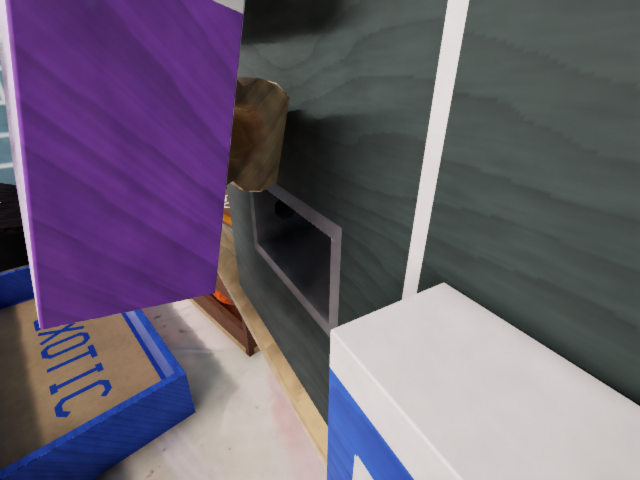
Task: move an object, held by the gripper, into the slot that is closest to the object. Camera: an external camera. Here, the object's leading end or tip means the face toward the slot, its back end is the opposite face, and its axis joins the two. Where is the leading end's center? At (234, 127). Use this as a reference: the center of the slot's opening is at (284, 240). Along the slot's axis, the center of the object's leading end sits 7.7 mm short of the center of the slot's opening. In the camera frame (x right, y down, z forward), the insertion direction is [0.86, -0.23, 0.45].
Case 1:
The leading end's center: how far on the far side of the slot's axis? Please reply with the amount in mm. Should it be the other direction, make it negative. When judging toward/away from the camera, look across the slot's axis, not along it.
-2.8
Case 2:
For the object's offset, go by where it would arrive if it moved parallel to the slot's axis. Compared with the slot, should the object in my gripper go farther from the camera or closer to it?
It should go farther from the camera.
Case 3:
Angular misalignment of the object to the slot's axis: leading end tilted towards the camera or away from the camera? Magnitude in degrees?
away, 15 degrees
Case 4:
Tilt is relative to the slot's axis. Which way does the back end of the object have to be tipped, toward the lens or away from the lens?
Away from the lens
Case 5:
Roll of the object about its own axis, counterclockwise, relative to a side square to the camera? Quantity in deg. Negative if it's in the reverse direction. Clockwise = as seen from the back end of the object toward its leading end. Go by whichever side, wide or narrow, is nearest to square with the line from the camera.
-3
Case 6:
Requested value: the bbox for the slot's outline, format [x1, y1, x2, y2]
[252, 179, 329, 321]
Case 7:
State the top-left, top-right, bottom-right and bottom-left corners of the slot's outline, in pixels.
(252, 179), (329, 238), (327, 321), (258, 242)
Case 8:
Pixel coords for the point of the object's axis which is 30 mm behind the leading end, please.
(59, 98)
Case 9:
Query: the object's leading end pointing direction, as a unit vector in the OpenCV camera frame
[0.73, -0.09, 0.68]
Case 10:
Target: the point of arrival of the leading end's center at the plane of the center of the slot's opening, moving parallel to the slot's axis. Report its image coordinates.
(267, 124)
